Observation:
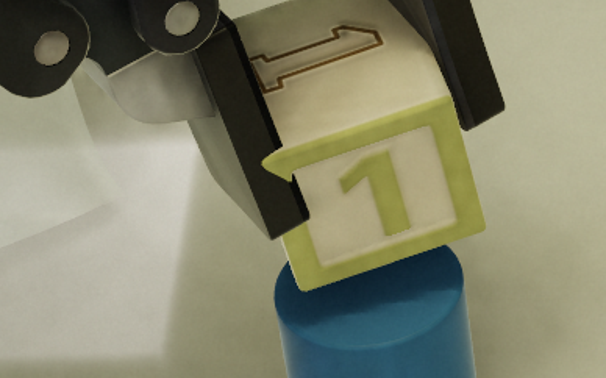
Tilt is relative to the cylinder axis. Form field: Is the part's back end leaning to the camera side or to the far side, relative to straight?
The back end leans 7° to the camera side.
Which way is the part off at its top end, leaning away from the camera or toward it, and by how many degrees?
Toward the camera, 7°
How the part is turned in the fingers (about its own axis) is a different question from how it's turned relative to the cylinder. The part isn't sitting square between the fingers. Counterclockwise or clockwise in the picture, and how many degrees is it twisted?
Clockwise, 14°
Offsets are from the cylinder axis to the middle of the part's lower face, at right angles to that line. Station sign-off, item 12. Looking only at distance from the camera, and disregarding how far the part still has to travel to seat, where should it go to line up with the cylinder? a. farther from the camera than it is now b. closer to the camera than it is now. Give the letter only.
b
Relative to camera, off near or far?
Far
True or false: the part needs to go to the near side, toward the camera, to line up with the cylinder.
True
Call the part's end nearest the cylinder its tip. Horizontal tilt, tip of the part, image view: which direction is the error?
Right
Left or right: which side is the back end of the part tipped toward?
Left
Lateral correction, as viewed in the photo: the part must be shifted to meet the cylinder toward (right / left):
Left
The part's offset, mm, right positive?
1.9 mm
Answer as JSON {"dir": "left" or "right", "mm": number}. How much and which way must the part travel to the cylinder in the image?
{"dir": "left", "mm": 1.9}
